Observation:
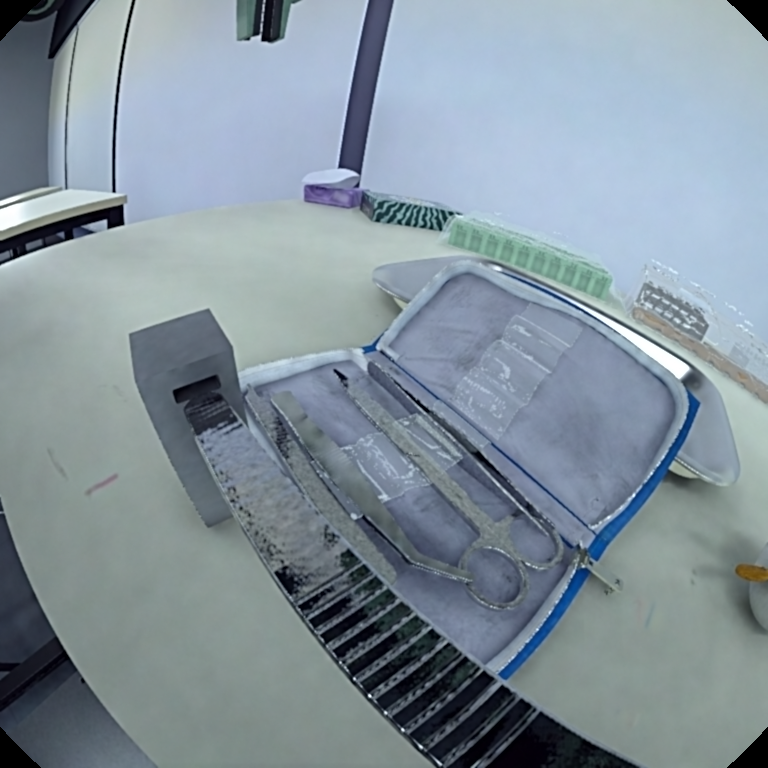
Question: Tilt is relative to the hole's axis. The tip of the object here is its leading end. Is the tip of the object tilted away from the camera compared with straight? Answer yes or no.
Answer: yes
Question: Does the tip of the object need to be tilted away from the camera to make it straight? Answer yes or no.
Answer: no
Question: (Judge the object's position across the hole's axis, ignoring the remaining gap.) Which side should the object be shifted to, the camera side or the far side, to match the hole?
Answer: The camera side, 2.4 mm.
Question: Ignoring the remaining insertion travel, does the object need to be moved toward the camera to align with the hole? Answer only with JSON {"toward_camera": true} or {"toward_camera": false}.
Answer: {"toward_camera": true}
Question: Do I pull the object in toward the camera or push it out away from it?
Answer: Pull it in toward the camera, 2.4 mm.
